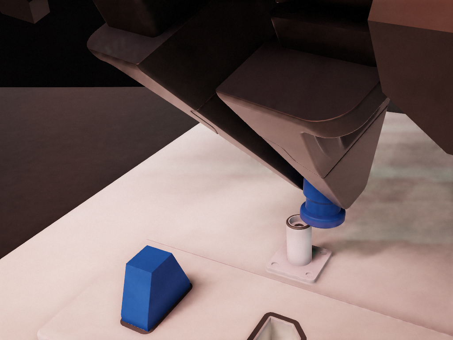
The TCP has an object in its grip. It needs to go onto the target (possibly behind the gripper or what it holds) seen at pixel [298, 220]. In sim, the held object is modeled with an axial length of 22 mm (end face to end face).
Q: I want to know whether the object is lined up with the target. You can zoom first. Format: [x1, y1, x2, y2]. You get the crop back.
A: [260, 160, 390, 290]
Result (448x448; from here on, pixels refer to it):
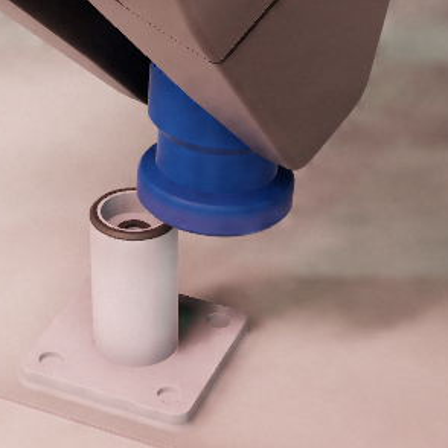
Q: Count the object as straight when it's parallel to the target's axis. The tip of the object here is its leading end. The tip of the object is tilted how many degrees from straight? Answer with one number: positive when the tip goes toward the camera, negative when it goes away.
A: +3°
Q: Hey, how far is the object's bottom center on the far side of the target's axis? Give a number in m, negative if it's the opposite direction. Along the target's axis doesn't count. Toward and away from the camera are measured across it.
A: -0.0001
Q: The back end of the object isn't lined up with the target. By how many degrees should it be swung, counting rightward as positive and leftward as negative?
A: -4°
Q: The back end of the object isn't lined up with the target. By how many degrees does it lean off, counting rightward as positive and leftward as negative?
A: +4°
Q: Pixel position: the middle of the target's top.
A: (133, 210)
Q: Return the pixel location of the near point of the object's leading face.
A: (215, 239)
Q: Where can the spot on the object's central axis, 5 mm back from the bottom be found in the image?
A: (217, 151)
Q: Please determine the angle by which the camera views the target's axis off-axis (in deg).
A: 56 degrees
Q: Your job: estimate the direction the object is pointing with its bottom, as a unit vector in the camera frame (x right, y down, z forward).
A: [0.01, 0.90, 0.43]
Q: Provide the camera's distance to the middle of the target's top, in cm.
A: 17.1 cm
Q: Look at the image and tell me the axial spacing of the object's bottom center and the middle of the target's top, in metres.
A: 0.0015 m
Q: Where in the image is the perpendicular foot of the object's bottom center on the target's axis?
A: (133, 196)
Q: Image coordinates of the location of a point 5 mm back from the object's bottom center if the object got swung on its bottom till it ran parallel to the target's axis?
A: (213, 152)
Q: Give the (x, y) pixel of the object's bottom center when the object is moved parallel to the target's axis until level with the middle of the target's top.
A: (213, 211)
